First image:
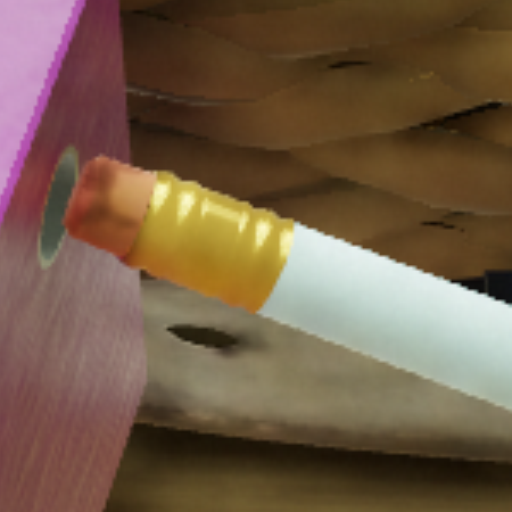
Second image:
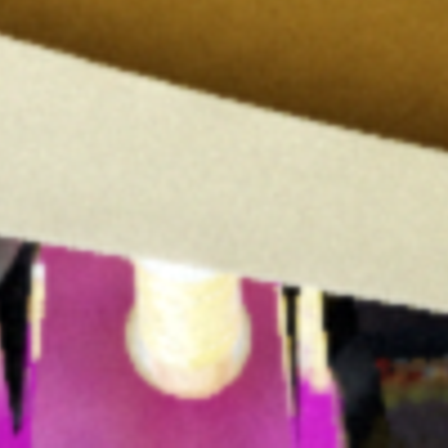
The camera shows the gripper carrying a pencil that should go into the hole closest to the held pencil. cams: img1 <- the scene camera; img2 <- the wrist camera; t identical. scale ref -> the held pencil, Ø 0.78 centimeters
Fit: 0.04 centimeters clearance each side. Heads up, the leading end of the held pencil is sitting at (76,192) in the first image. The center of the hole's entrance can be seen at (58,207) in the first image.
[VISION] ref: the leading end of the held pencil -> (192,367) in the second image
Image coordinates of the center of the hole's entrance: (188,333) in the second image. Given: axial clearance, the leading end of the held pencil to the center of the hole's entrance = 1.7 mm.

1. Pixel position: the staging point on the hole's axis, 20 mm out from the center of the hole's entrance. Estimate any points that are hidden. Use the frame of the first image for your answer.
(317,260)

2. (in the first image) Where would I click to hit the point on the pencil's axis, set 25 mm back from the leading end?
(380,308)

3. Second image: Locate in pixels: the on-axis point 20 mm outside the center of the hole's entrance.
(190,264)

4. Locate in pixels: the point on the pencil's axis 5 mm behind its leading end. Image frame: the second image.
(190,329)

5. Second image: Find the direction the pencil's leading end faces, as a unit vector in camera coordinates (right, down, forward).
[0.05, 0.76, 0.65]

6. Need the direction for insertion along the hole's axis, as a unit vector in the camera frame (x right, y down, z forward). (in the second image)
[0.03, 0.47, 0.88]

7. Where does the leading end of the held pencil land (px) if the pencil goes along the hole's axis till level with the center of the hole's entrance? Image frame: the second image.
(192,372)

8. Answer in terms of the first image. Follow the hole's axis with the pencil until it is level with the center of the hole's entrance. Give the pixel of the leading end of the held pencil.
(54,188)

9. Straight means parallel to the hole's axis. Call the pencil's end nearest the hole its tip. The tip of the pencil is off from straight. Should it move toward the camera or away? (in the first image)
away

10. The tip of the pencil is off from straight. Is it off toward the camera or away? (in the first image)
toward

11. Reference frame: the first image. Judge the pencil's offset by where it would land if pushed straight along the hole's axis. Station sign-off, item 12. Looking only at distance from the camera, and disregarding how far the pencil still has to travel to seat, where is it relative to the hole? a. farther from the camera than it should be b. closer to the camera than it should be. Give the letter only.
b

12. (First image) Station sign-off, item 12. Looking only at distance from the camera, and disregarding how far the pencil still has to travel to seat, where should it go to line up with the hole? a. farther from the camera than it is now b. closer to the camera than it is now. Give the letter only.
a

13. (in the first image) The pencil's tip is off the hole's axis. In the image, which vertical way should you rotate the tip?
Down

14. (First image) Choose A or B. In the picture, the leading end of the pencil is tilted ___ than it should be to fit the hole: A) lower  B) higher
B
